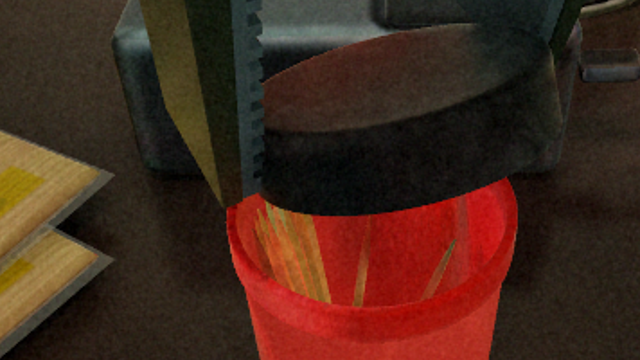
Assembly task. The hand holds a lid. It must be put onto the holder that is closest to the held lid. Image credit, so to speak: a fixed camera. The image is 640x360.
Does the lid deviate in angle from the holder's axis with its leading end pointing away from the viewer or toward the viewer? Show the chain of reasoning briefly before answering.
If it were straight, the lid would be seen about 51° from end-on
It's seen about 69° from end-on
Its top leans 69 - 51 = 18° away from the viewer, so its leading end points toward the viewer
Answer: toward
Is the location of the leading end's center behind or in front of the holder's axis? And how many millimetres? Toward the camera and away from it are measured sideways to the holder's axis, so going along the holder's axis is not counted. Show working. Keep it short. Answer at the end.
Leading end at [402, 142], holder at [369, 202]
Gap along the axis ≈ 9.8 mm
Pushed straight on, it lands at [401, 185]
Its miss has a component of 16.9 px away from the viewer
Scale that way ≈ 3.82 px/mm
Offset = 16.9 / 3.82 = 4.4 mm
Answer: behind, 4.4 mm
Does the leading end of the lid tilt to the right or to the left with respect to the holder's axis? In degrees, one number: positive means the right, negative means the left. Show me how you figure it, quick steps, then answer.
Leading end at [402, 142]
10 mm back along its center line: [390, 86]
If it were straight, that would be at [403, 93]
The difference has a component of 12.2 px to the left
At about 6.17 px/mm, that's 12.2 / 6.17 = 2.0 mm
Its top leans asin(2.0 / 10) = 12° that way, so its leading end points to the right
Answer: 12
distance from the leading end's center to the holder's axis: 7.2 mm
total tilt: 21°
